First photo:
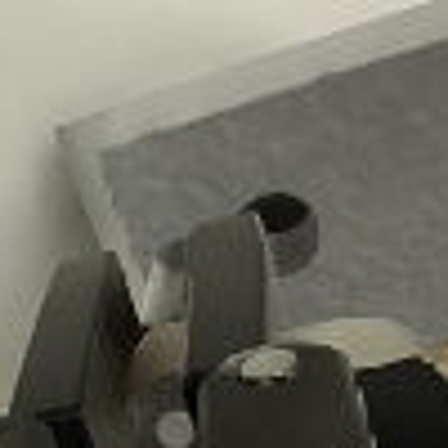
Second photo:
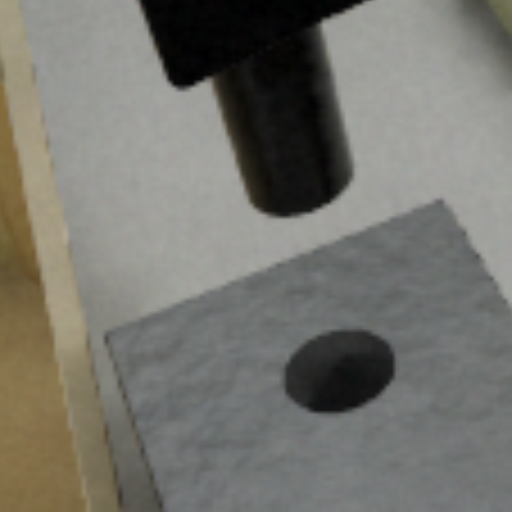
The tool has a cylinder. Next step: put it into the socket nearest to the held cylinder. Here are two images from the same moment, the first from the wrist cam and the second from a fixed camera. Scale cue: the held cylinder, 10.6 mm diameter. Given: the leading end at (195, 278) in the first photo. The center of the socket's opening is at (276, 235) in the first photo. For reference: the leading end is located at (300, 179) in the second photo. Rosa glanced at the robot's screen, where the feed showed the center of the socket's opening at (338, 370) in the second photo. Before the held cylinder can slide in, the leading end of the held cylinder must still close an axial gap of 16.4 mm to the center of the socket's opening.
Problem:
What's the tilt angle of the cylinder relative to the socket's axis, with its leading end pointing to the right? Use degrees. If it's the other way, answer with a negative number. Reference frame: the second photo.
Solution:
+2
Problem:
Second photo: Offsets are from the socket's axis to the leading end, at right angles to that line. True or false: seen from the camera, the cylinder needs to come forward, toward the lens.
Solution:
True
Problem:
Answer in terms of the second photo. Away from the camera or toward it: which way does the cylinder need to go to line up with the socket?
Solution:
toward
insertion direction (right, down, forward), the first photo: [0.02, -0.33, 0.94]
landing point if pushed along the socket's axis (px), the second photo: (330, 302)
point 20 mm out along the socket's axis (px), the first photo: (279, 279)
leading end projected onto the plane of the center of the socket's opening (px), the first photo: (200, 242)
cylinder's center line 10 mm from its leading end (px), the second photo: (276, 94)
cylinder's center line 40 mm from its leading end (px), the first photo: (178, 412)
